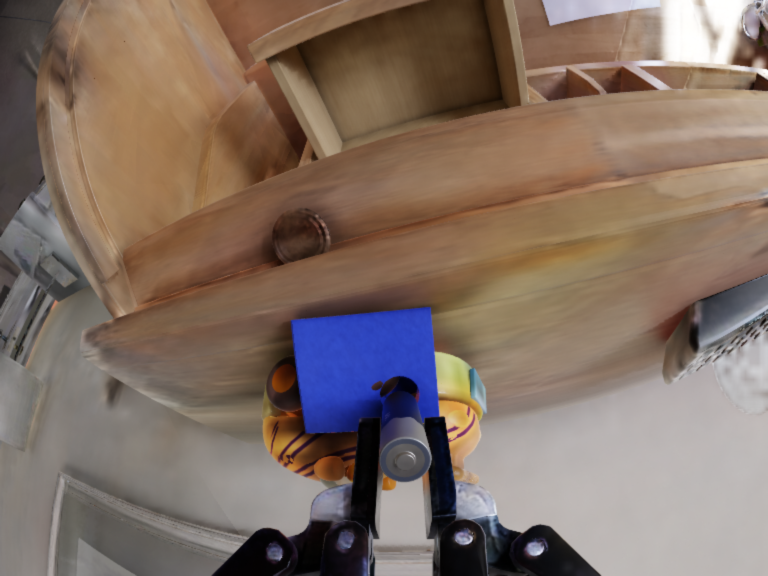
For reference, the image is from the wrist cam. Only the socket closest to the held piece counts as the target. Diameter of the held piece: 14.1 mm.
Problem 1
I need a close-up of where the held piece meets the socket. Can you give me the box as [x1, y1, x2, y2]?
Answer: [340, 350, 460, 470]
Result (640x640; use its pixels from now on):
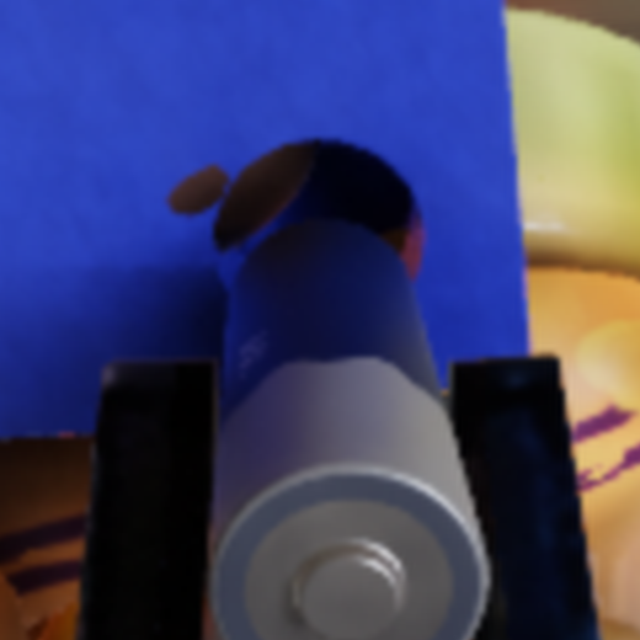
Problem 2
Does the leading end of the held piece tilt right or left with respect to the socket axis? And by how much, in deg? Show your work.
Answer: Leading end at (321, 306)
50 mm back along its center line: (348, 598)
If it were straight, that would be at (341, 612)
The difference has a component of 7.1 px right
At about 20.39 px/mm, that's 7.1 / 20.39 = 0.3 mm
Its tail end leans asin(0.3 / 50) = 0° that way
Final answer: 0°
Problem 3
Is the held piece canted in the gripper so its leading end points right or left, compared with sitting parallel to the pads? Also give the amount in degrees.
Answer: Left, 1°
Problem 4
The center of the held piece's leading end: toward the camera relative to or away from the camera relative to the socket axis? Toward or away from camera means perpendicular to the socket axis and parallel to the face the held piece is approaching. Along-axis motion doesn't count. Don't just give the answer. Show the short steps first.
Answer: Leading end at (321, 306), socket at (318, 240)
Gap along the axis ≈ 2.0 mm
Pushed straight in, it lands at (321, 297)
Its miss has a component of 57.5 px away from the camera
Scale that way ≈ 12.33 px/mm
Offset = 57.5 / 12.33 = 4.7 mm
Final answer: Away
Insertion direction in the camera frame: [0.03, 0.03, 1.00]
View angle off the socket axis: 16°
